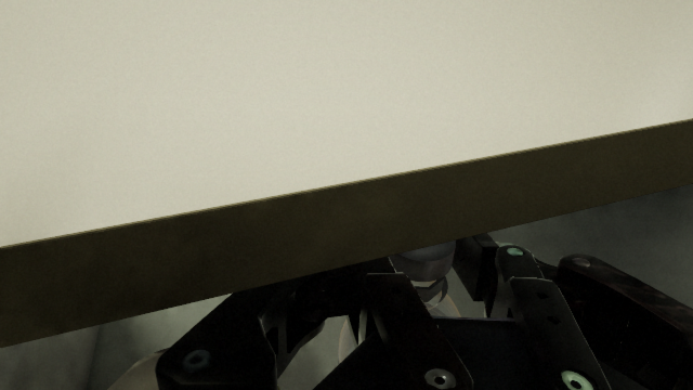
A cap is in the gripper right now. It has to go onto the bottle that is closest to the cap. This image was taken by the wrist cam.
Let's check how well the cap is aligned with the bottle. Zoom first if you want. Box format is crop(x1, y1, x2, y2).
crop(350, 200, 470, 320)
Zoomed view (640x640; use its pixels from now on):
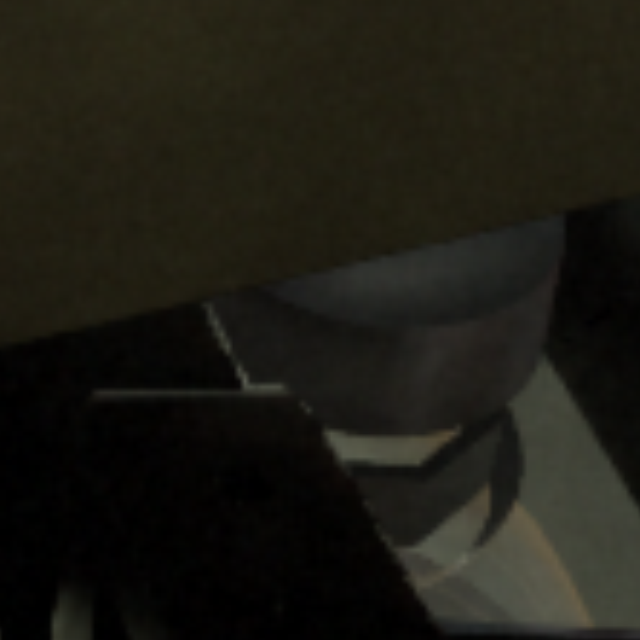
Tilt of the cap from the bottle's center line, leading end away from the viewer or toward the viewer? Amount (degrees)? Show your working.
If it were straight, the cap would be seen about 44° from end-on
It's seen about 48° from end-on
Its top leans 48 - 44 = 4° away from the viewer, so its leading end points toward the viewer
Final answer: toward, 4°
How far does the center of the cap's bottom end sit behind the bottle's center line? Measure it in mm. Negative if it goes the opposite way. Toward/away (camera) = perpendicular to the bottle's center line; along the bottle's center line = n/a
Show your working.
Leading end at [362, 306], bottle at [357, 365]
Gap along the axis ≈ 1.0 mm
Pushed straight on, it lands at [360, 315]
Its miss has a component of 50.3 px away from the viewer
Scale that way ≈ 9.68 px/mm
Offset = 50.3 / 9.68 = 5.2 mm
Final answer: +5.2
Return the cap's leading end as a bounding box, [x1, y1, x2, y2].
[183, 191, 543, 440]
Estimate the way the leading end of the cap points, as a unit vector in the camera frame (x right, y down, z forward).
[0.00, 0.83, 0.56]
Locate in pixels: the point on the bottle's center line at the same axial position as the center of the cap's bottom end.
[358, 357]
